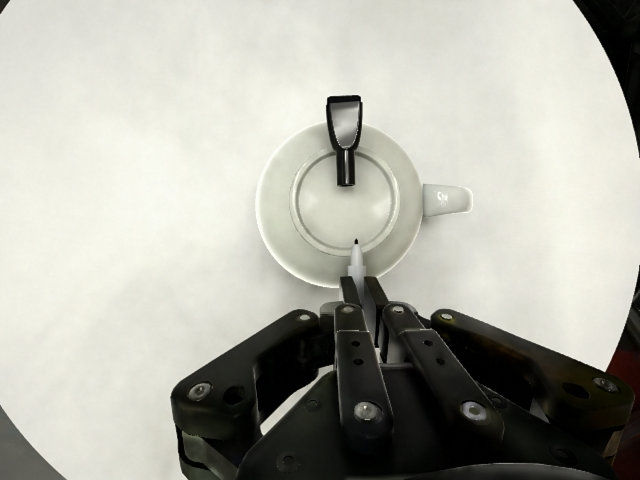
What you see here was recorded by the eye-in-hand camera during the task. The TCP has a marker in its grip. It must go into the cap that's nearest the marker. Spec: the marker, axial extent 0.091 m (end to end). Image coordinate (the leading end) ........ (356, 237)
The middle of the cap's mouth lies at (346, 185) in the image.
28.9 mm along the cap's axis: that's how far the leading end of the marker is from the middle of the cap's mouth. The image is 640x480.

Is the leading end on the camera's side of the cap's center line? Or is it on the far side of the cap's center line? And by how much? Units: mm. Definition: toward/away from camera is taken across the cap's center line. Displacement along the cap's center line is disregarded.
Hard to tell from this view: somewhere between 3 mm to the far side and 21 mm to the far side. I'd look again from closer, or from another side.

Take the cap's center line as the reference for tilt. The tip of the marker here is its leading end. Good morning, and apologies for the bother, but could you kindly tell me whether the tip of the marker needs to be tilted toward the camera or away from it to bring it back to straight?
Toward
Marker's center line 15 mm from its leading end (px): (356, 263)
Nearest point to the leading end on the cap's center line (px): (347, 238)
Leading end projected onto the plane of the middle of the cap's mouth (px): (354, 186)
